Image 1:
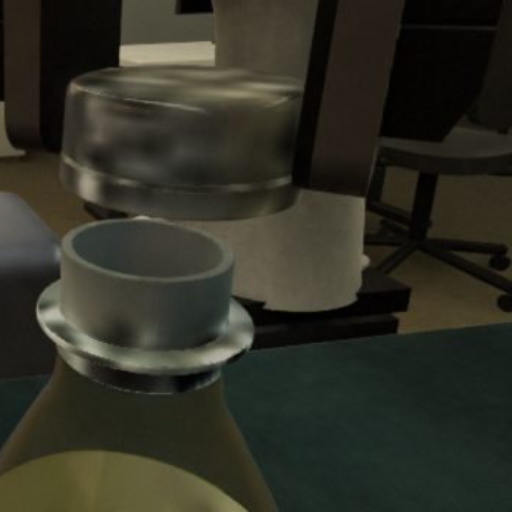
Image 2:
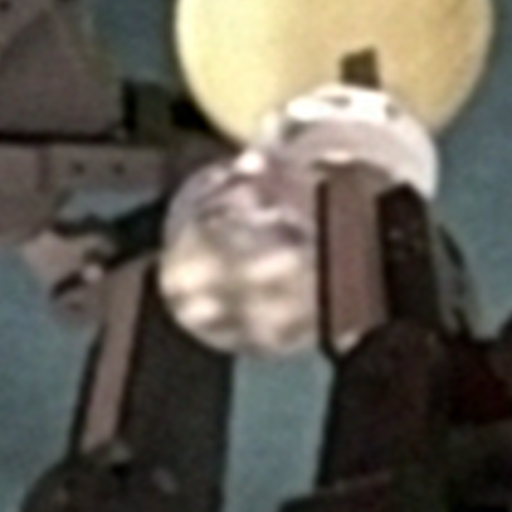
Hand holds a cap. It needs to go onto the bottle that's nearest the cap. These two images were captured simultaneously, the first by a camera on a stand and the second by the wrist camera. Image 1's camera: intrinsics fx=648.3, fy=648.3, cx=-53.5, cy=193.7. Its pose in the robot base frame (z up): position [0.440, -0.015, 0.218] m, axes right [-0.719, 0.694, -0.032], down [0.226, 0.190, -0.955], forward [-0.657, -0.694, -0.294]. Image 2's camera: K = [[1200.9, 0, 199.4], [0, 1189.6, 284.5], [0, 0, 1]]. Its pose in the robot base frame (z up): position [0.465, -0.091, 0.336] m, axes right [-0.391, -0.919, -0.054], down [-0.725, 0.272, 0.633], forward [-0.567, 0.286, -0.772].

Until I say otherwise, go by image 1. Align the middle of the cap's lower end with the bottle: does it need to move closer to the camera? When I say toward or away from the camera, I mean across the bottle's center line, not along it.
no
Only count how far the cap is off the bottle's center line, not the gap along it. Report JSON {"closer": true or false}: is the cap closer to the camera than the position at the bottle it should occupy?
{"closer": true}
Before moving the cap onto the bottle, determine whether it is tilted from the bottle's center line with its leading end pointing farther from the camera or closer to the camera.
farther
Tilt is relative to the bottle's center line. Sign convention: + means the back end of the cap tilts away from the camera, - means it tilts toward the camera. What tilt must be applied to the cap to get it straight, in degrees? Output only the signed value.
+2
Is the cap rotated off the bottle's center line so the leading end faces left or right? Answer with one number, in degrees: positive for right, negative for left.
-1
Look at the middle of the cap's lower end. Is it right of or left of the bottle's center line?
right
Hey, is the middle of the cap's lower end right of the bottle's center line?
yes
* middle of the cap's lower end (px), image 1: (174, 180)
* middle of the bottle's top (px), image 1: (145, 245)
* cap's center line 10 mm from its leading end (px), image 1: (181, 100)
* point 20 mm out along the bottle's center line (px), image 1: (153, 112)
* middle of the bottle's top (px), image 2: (339, 214)
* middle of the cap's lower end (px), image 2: (261, 235)
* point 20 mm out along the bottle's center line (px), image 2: (344, 294)
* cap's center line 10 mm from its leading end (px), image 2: (258, 277)
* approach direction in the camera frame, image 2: [0.05, -0.63, 0.77]
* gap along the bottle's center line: 14.0 mm
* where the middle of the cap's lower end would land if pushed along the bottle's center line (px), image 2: (263, 181)
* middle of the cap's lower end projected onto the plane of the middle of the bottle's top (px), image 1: (166, 283)
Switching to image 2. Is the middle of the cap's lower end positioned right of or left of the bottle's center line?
left
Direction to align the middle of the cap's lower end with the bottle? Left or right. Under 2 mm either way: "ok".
right
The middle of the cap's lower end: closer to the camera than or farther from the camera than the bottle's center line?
closer
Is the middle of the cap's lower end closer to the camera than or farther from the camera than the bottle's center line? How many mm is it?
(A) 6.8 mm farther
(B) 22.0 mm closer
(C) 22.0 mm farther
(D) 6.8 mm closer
D
